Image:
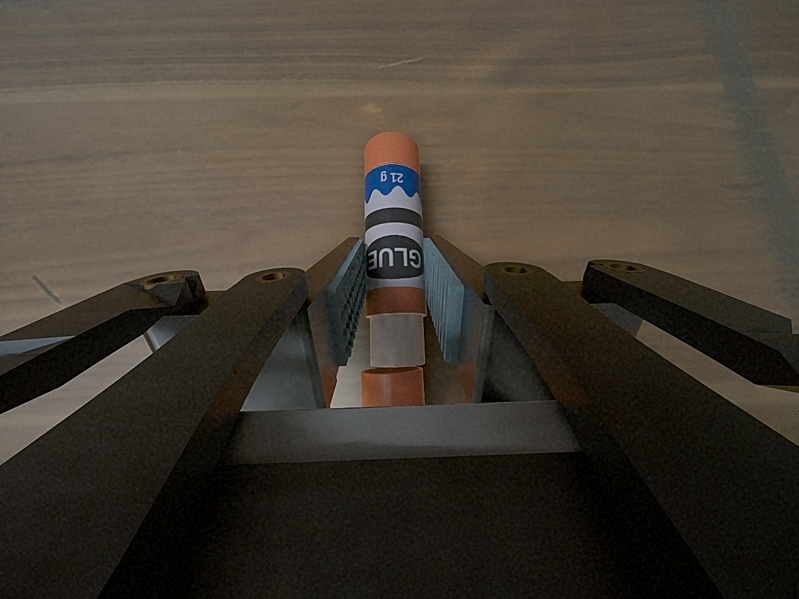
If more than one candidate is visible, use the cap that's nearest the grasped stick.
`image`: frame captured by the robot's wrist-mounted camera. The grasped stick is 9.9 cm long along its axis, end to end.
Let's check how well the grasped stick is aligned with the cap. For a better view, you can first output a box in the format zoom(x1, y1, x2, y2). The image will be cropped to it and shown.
zoom(290, 220, 500, 430)
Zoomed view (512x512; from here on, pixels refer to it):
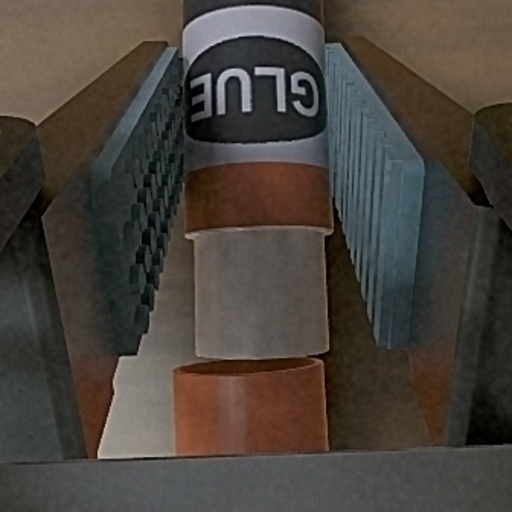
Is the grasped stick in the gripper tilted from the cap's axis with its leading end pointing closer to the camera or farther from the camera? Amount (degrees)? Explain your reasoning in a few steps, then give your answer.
If it were straight, the grasped stick would be seen about 85° from end-on
It's seen about 84° from end-on
Its tail end leans 85 - 84 = 1° closer to the camera, so its leading end points farther from the camera
Answer: 1° farther
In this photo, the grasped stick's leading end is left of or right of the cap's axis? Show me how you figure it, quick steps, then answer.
Leading end at (262, 351), cap at (248, 364)
Gap along the axis ≈ 2.3 mm
Pushed straight in, it lands at (263, 365)
Its miss has a component of 15.1 px right
Scale that way ≈ 5.8 px/mm
Offset = 15.1 / 5.8 = 2.6 mm
Answer: Right
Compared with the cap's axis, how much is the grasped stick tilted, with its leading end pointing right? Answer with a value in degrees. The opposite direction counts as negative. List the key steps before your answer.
Leading end at (262, 351)
50 mm back along its center line: (254, 72)
If it were straight, that would be at (248, 74)
The difference has a component of 6.2 px right
At about 5.4 px/mm, that's 6.2 / 5.4 = 1.1 mm
Its tail end leans asin(1.1 / 50) = 1° that way, so its leading end points left
Answer: -1
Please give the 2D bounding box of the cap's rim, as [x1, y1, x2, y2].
[180, 357, 314, 374]
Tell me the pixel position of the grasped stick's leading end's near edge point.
(263, 359)
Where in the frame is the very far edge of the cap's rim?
(248, 358)
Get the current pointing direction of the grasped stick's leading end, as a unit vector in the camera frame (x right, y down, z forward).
[0.03, 0.99, -0.15]
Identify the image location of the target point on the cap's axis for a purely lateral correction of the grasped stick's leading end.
(247, 351)
